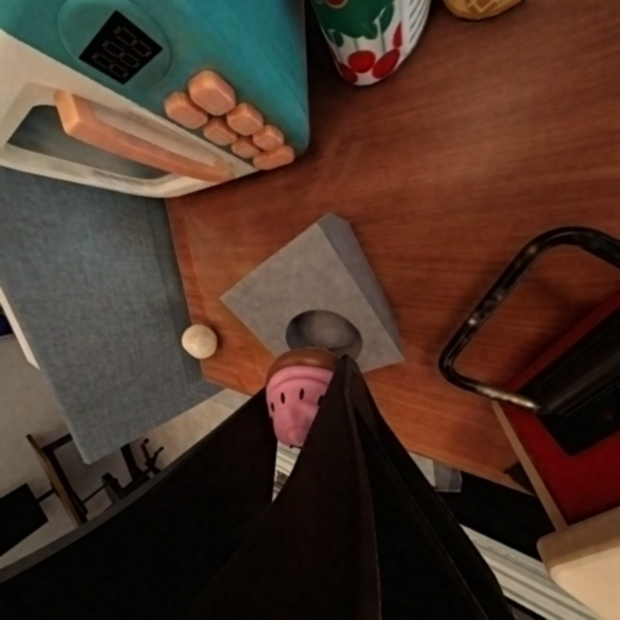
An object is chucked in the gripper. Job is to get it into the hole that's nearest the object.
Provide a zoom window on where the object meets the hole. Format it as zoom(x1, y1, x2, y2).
zoom(180, 230, 460, 510)
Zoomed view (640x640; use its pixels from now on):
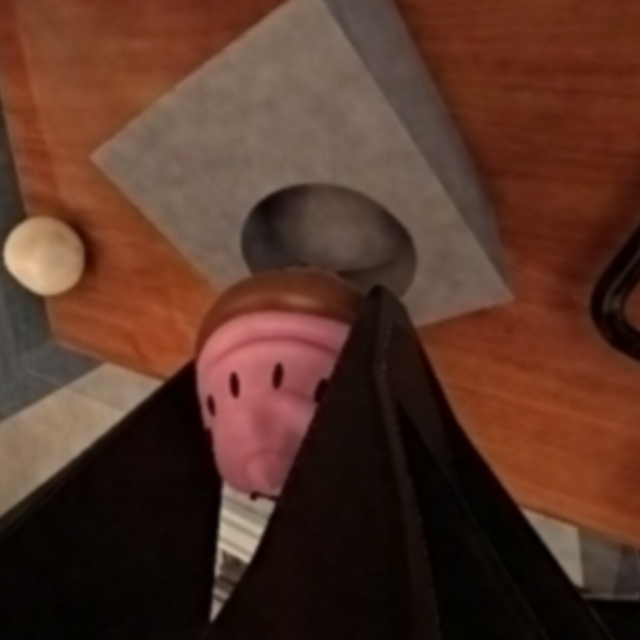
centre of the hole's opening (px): (325, 258)
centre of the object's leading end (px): (314, 304)
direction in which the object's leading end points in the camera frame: [0.18, -0.39, 0.90]
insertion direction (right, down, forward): [0.21, -0.54, 0.82]
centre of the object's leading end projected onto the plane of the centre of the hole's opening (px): (322, 271)
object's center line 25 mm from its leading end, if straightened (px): (295, 381)
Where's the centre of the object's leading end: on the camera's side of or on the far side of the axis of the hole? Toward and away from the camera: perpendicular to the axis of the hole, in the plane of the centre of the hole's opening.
far side
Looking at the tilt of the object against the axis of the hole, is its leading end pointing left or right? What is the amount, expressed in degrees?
0°
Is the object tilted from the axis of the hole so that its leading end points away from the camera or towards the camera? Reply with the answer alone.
away
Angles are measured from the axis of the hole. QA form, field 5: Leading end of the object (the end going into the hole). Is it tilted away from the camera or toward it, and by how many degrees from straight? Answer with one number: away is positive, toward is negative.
10°
